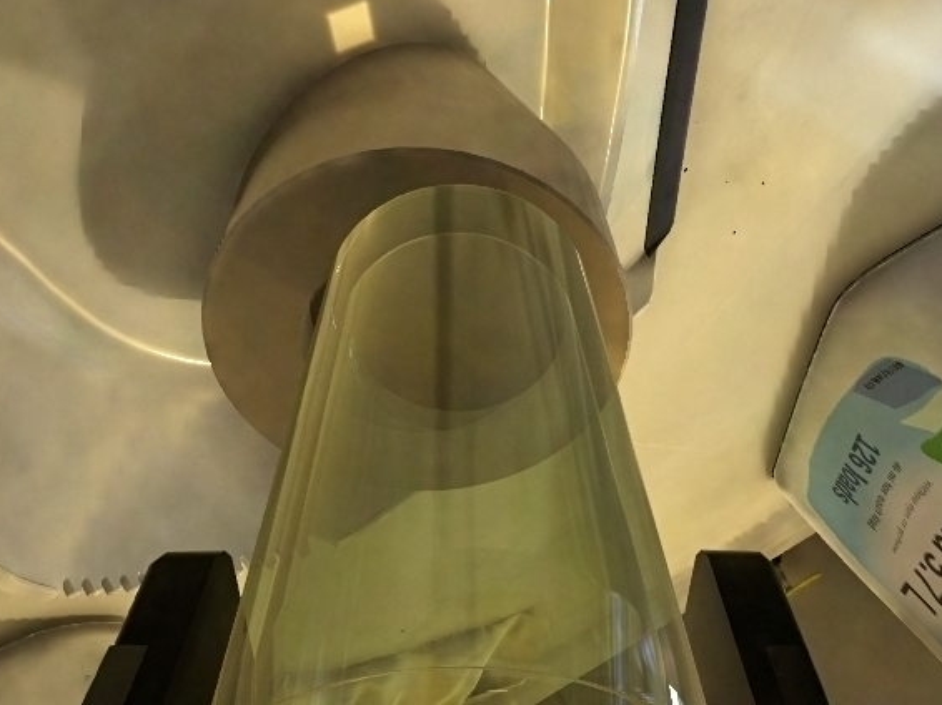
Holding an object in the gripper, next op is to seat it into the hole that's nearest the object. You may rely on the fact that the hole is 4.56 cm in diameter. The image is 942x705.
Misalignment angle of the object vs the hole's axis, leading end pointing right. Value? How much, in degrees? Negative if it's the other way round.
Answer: 0.3

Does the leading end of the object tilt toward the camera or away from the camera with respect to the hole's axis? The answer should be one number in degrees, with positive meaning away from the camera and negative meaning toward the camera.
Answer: 3.7

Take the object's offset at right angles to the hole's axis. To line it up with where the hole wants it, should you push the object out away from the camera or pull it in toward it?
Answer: Push out

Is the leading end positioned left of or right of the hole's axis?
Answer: Right

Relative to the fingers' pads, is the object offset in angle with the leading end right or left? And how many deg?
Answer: Left, 1.2 deg
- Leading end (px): (457, 299)
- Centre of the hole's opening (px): (418, 347)
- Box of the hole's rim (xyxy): [300, 246, 535, 431]
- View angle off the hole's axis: 38.1 deg
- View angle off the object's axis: 30.9 deg
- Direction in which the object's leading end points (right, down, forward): [-0.01, -0.52, 0.85]
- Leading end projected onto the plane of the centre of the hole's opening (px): (457, 271)
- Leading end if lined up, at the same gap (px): (417, 376)
